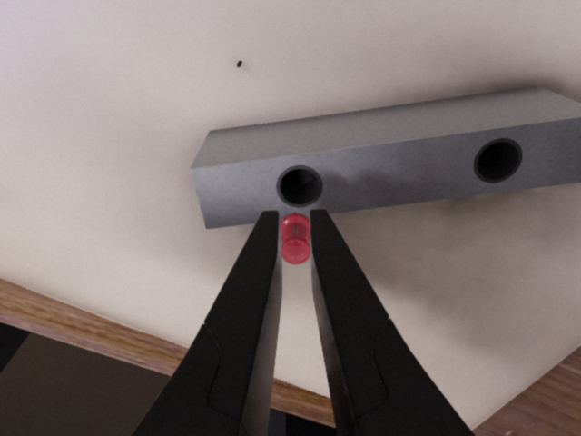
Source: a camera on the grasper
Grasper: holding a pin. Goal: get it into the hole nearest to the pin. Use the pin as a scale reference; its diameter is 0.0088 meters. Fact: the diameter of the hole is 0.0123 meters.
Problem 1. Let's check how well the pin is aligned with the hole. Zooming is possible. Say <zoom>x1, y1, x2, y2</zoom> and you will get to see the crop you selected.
<zoom>240, 130, 420, 310</zoom>
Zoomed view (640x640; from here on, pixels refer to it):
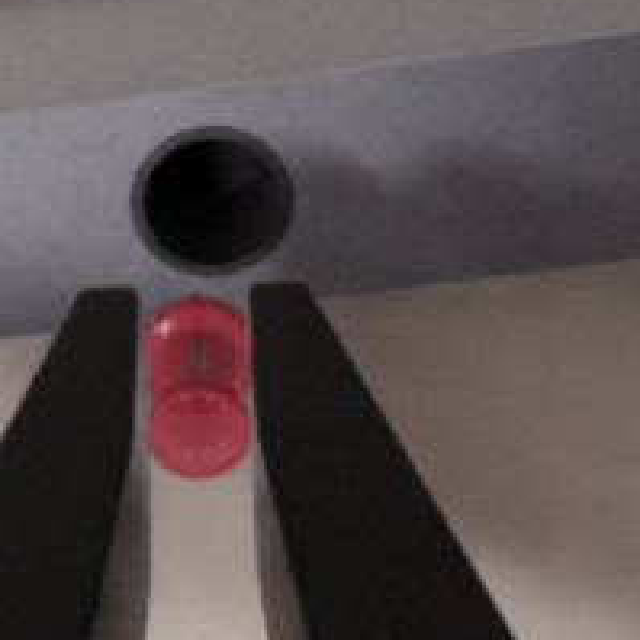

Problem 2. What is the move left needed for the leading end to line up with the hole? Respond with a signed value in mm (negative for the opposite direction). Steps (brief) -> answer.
Leading end at [195, 289], hole at [212, 203]
Gap along the axis ≈ 14.7 mm
Pushed straight in, it lands at [192, 211]
Its miss has a component of 19.9 px left
Scale that way ≈ 11.27 px/mm
Offset = 19.9 / 11.27 = 1.8 mm
Final answer: -1.8

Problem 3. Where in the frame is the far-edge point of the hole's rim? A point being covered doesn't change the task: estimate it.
[215, 265]

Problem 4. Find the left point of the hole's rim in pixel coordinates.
[143, 207]

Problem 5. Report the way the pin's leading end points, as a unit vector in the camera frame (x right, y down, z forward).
[0.00, -0.40, 0.92]

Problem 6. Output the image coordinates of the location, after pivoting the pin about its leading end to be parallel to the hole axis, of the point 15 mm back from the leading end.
[199, 388]

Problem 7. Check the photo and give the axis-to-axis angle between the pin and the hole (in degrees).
5°
